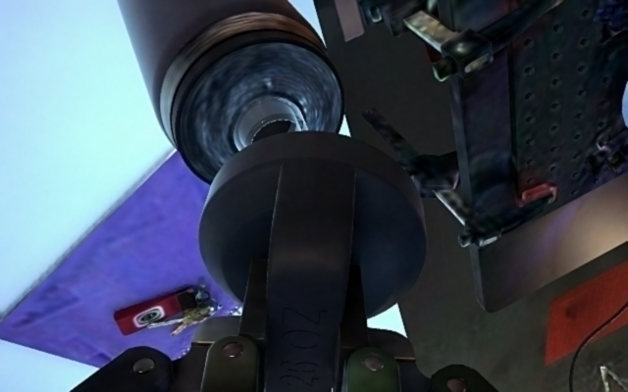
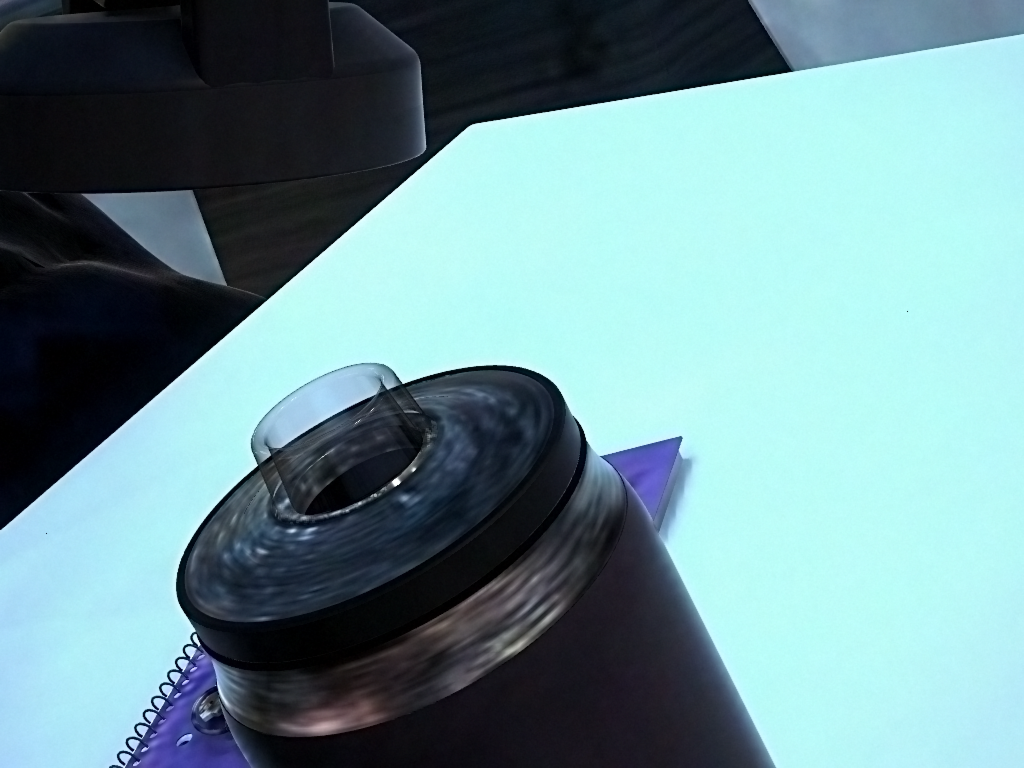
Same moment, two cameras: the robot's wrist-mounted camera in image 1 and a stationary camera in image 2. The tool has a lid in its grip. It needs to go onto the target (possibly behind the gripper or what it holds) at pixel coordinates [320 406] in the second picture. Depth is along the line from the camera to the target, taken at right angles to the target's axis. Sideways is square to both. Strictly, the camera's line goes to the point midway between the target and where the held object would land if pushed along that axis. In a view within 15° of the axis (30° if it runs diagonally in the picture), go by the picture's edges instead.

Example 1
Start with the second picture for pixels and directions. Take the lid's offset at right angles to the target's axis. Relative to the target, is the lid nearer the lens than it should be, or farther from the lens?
Farther
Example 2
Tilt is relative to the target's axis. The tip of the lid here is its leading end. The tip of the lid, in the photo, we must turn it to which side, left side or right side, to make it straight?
right
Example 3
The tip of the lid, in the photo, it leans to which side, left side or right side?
left
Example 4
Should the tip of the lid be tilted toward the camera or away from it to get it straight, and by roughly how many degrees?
Away from the camera, 6.6°
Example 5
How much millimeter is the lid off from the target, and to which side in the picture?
2.2 mm to the right
